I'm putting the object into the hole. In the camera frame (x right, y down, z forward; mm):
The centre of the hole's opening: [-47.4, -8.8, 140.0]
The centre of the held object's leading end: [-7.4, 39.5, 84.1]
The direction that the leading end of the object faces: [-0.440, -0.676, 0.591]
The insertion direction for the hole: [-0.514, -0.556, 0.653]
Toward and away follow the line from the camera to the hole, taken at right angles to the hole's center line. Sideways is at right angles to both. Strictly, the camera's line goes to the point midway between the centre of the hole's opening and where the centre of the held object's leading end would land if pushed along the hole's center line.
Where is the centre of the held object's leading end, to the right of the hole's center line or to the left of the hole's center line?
Left

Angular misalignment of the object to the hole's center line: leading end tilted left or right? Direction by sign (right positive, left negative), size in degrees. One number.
+6

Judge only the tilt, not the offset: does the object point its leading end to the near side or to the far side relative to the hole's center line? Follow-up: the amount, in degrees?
7 degrees to the near side
